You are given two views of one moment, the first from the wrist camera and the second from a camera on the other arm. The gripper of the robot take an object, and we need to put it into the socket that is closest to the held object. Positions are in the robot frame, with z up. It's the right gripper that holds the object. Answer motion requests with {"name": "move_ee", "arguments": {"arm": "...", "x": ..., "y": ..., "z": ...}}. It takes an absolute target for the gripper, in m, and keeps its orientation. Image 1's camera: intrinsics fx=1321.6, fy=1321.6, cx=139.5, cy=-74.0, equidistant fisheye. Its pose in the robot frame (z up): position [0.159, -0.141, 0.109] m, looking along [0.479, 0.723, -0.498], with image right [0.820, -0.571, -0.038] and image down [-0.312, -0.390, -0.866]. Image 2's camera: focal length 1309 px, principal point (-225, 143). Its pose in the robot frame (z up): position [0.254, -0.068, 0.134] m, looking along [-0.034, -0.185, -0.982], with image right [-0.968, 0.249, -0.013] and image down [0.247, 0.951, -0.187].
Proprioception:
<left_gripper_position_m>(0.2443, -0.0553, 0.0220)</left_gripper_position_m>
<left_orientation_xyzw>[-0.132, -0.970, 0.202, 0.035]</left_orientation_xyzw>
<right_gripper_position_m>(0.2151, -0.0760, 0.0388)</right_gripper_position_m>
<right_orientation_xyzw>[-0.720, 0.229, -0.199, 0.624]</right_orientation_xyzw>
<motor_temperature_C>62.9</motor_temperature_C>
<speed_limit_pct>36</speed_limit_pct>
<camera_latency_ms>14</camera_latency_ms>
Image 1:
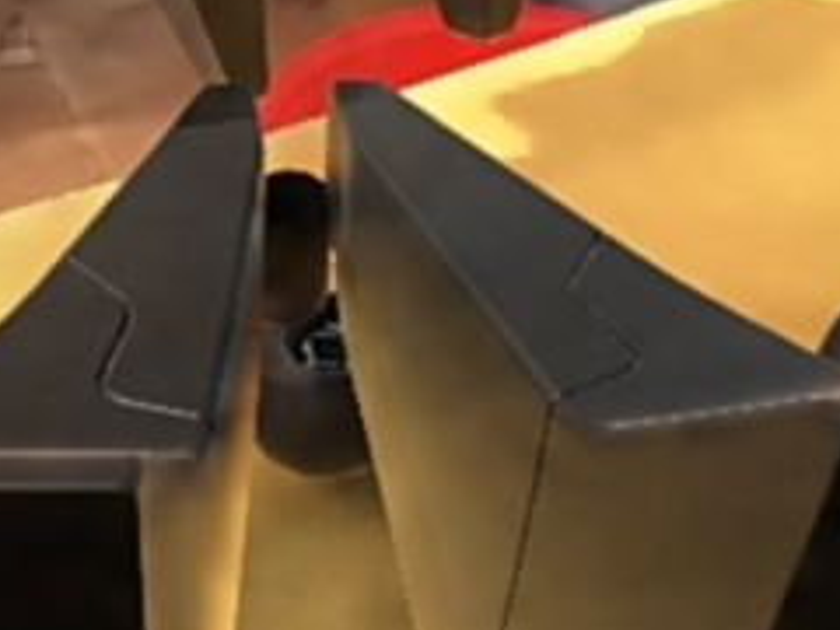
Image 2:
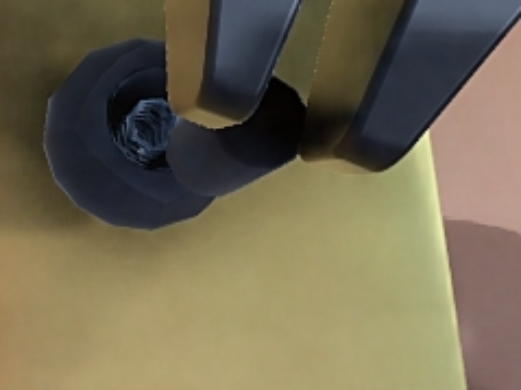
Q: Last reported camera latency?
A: 14 ms
